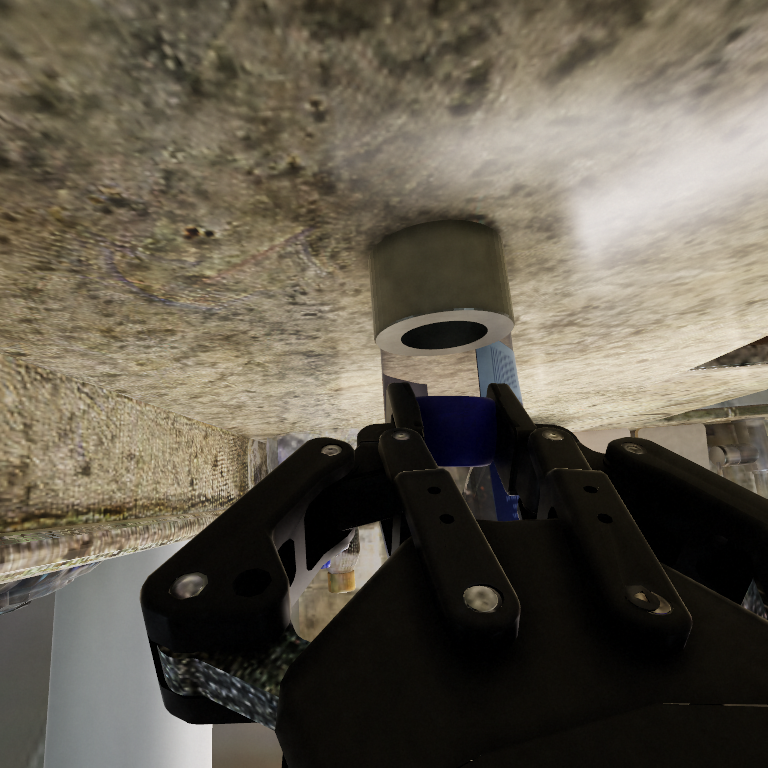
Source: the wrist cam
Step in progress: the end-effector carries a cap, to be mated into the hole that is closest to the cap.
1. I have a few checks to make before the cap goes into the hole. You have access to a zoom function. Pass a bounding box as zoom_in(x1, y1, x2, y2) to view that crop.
zoom_in(300, 280, 520, 500)
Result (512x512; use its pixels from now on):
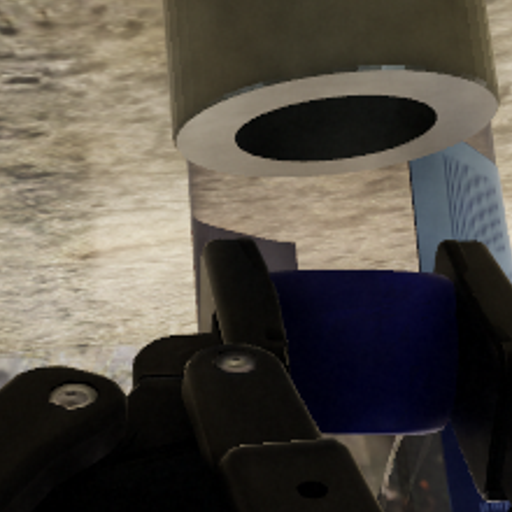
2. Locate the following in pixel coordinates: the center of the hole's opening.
[334, 131]
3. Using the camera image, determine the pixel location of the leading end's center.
[350, 275]
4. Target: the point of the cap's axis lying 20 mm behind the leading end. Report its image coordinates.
[347, 411]
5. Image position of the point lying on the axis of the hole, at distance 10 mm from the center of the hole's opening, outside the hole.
[341, 191]
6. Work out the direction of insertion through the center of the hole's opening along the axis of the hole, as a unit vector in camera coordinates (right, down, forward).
[-0.08, -0.97, 0.22]
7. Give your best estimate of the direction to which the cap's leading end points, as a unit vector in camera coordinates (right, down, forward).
[0.03, -0.99, 0.10]
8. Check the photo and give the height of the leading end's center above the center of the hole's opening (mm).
24.8 mm
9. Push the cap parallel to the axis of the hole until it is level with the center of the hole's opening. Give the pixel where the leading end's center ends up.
[332, 116]
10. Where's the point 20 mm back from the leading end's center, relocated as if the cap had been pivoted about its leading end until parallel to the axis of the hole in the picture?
[365, 410]
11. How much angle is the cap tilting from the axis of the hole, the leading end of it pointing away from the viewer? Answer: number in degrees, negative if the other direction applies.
-6
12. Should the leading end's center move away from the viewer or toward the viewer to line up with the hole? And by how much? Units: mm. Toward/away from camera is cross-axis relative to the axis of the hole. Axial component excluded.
Away, 7.3 mm
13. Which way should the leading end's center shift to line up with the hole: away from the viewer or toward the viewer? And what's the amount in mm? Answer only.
Away, 7.3 mm
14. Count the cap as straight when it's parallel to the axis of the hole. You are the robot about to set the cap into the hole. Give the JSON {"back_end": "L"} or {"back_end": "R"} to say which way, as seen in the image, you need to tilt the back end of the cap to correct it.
{"back_end": "R"}
